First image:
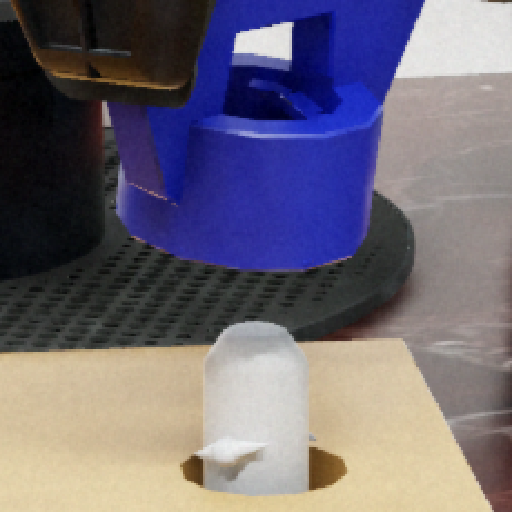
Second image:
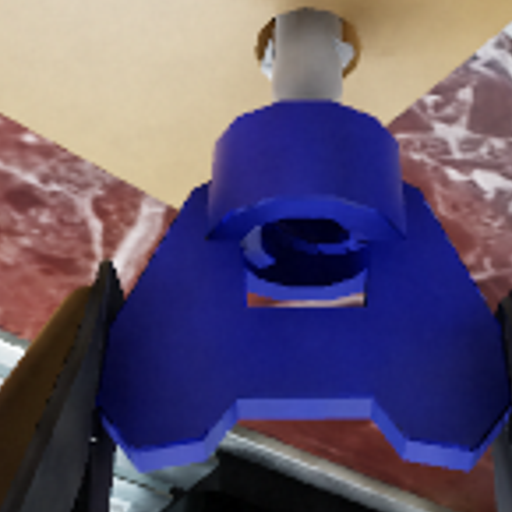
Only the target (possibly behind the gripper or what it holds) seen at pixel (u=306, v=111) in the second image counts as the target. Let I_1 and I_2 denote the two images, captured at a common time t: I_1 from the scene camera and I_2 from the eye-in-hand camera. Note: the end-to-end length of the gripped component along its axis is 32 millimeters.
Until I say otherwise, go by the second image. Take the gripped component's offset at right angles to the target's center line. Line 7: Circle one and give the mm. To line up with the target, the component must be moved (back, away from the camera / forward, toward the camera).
Back, away from the camera, 2 mm

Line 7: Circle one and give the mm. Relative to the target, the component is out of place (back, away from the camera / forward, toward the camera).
Forward, toward the camera, 2 mm

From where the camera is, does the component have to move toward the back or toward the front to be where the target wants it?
back

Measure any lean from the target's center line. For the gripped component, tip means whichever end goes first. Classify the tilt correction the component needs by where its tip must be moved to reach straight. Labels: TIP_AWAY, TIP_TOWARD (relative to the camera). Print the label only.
TIP_AWAY

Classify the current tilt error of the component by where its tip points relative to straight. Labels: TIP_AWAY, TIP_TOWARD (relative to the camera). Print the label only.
TIP_TOWARD

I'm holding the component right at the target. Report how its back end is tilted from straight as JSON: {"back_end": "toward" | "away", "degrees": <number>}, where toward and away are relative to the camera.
{"back_end": "away", "degrees": 9}
